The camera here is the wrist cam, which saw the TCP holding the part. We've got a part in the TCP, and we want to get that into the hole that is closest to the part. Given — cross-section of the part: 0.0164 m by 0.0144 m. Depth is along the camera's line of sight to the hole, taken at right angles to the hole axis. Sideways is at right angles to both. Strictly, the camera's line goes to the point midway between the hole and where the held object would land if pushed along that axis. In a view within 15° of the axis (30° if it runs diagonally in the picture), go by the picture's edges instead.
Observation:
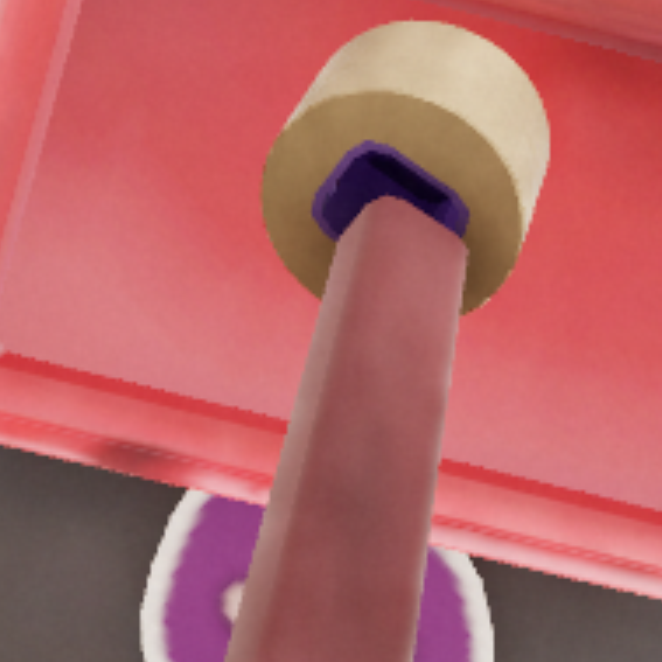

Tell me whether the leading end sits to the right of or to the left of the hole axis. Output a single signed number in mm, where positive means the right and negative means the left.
3.8

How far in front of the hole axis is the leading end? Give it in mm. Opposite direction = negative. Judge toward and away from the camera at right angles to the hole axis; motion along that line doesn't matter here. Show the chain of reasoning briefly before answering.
Leading end at x=401, y=252, hole at x=389, y=213
Gap along the axis ≈ 2.8 mm
Pushed straight in, it lands at x=405, y=243
Its miss has a component of 20.2 px away from the viewer
Scale that way ≈ 6.11 px/mm
Offset = 20.2 / 6.11 = 3.3 mm
So: -3.3

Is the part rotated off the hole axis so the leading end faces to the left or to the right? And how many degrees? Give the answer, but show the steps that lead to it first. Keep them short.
Leading end at x=401, y=252
50 mm back along its center line: x=354, y=480
If it were straight, that would be at x=306, y=464
The difference has a component of 50.4 px to the right
At about 8.83 px/mm, that's 50.4 / 8.83 = 5.7 mm
Its rear end leans asin(5.7 / 50) = 7° that way, so its leading end points to the left
So: 7 degrees left

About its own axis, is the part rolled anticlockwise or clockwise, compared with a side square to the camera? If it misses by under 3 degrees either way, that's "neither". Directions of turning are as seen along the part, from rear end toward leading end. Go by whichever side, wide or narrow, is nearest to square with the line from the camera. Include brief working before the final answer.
Across its leading end, its midline runs from x=353, y=221 to x=448, y=284
Square to the camera, that would run from x=343, y=241 to x=458, y=264
So it's rolled about 25° clockwise
So: Clockwise

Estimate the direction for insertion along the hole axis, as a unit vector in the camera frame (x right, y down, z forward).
[0.20, -0.42, 0.89]

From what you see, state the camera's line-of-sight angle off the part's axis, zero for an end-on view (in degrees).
32

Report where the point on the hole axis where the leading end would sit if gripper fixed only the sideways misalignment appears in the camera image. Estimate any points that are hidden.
x=385, y=223

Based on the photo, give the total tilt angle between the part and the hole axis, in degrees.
7
